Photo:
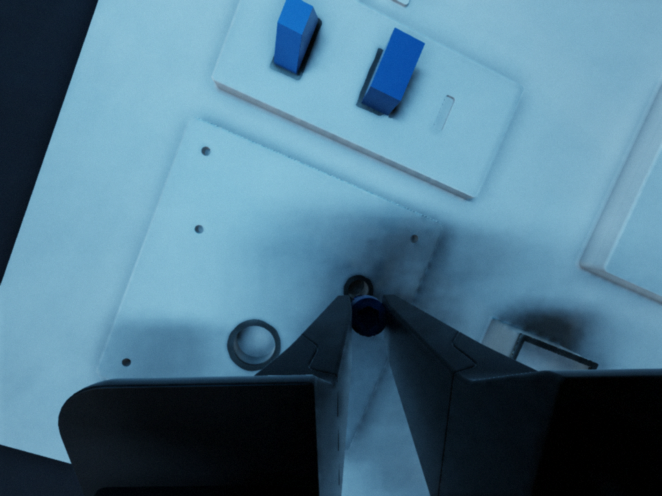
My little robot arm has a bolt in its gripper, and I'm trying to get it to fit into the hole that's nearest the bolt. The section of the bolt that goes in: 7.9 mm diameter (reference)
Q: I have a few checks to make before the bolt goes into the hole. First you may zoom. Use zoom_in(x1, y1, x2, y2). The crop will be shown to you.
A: zoom_in(310, 250, 410, 350)
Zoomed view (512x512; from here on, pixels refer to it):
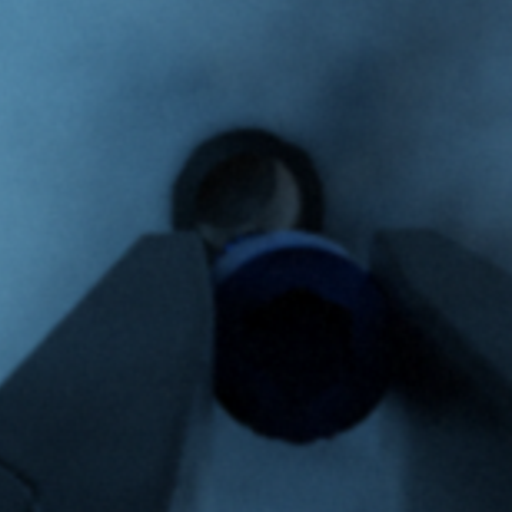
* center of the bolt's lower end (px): (260, 279)
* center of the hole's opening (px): (248, 205)
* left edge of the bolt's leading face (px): (209, 279)
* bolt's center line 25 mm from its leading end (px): (294, 336)
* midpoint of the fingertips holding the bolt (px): (265, 305)
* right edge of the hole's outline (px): (301, 204)
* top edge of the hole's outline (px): (248, 152)
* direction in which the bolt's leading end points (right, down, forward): [0.01, 0.04, 1.00]

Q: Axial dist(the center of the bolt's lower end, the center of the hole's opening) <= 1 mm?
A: no
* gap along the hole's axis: 5.3 mm
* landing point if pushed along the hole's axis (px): (248, 260)

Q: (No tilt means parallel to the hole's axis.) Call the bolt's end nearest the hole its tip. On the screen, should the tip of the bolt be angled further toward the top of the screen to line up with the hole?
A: Yes

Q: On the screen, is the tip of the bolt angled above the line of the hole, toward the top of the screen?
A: No

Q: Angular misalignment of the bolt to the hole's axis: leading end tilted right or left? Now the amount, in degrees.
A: right, 6 degrees

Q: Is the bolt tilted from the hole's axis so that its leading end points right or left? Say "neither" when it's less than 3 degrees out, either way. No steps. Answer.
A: right

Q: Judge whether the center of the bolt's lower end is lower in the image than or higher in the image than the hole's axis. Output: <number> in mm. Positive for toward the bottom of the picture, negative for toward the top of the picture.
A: 4.6

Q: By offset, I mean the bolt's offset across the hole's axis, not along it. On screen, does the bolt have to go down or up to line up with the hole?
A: Up
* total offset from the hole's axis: 4.6 mm
